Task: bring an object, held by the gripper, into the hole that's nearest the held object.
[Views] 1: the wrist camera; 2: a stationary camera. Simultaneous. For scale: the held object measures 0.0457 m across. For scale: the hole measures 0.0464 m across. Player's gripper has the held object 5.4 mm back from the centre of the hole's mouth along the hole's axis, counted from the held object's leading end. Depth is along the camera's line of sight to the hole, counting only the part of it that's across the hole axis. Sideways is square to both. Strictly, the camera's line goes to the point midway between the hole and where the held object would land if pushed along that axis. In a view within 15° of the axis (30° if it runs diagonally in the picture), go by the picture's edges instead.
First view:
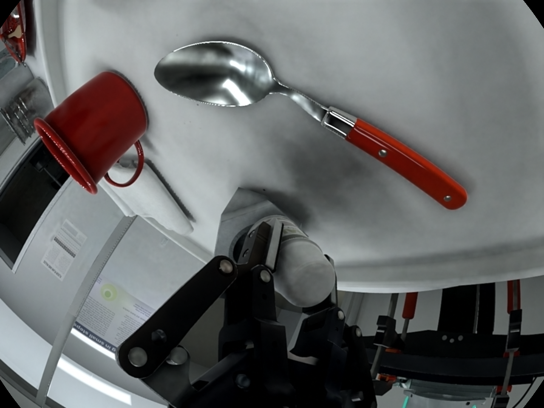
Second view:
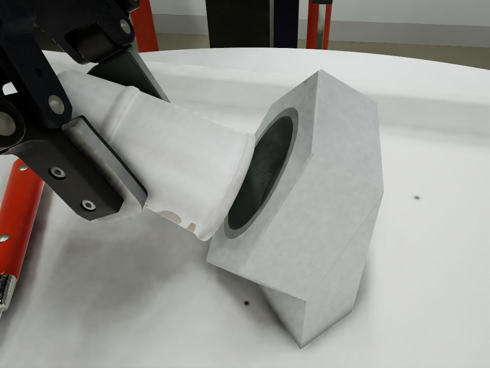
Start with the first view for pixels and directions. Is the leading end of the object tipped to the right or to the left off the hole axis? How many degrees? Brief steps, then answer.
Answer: Leading end at (274, 243)
50 mm back along its center line: (298, 269)
If it were straight, that would be at (294, 271)
The difference has a component of 4.4 px to the right
At about 1.72 px/mm, that's 4.4 / 1.72 = 2.6 mm
Its tail end leans asin(2.6 / 50) = 3° that way, so its leading end points to the left
Final answer: left, 3°
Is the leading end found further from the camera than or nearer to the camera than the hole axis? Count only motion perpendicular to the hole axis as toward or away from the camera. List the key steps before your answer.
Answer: The first view: leading end at (274, 243), hole at (261, 254)
The second view: leading end at (228, 187), hole at (258, 172)
Let g be the gap along the axis, d the offset away from the first view's camera, and s the offset to the right in the first view
s ≈ 13.1 mm
In the first view it looks -3.5 mm out along the axis: 0.41 g + 0.91 d - 0.08 s = -3.5
In the second view it looks 7.7 mm out along the axis: 0.96 g + 0.12 d + 0.24 s = 7.7
Solving: g = 5.4 mm, d = -5.1 mm
Final answer: nearer
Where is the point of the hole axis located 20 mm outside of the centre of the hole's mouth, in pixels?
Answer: (266, 264)
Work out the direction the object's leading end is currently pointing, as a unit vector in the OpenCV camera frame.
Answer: [-0.27, -0.14, 0.95]
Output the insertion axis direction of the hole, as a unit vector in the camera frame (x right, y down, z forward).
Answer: [-0.22, -0.16, 0.96]
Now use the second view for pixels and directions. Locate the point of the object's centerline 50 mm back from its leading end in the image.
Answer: (106, 129)
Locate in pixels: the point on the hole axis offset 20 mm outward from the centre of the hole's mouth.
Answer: (210, 147)
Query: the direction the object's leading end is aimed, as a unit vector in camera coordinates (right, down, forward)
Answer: [0.88, 0.42, 0.20]
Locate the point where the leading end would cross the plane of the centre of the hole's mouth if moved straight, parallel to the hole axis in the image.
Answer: (240, 193)
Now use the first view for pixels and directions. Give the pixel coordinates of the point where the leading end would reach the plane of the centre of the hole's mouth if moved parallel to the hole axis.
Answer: (272, 241)
